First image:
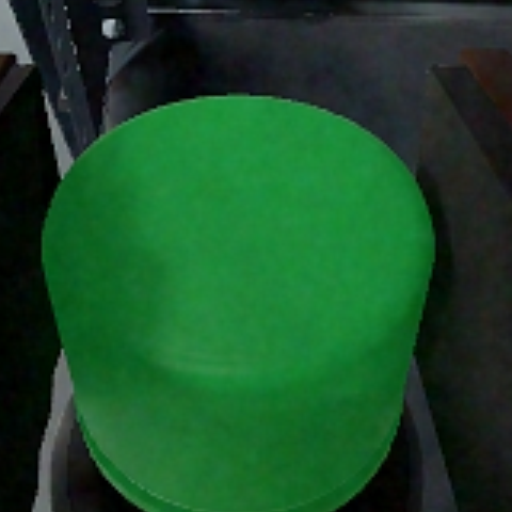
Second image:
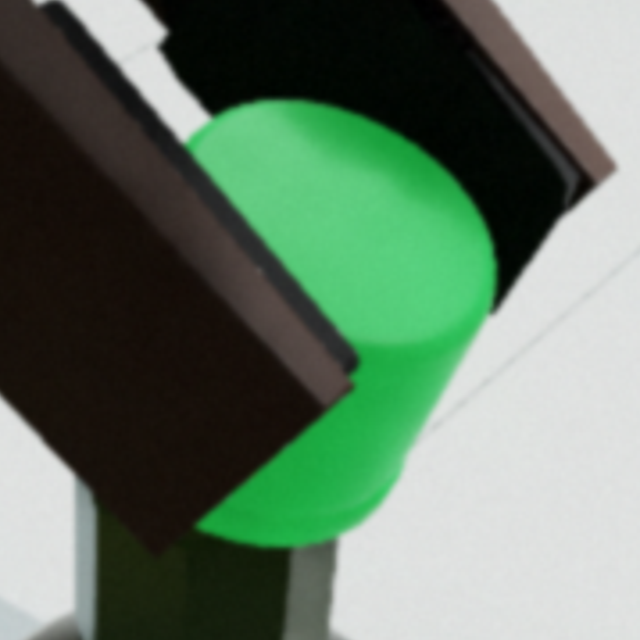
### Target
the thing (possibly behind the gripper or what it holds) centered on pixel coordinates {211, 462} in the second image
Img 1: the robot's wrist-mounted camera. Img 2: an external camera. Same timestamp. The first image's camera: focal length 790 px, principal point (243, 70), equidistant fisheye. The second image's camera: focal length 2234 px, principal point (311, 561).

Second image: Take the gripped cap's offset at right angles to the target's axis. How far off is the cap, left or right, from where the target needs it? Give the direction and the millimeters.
2.4 mm right
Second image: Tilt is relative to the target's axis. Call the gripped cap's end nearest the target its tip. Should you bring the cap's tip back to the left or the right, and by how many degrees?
The right, 16°
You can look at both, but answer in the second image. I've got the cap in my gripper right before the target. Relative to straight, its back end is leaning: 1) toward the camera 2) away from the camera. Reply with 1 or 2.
1
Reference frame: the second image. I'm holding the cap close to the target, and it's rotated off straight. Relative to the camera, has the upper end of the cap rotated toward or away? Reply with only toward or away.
toward
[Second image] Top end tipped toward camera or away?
toward
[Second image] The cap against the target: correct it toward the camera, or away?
away
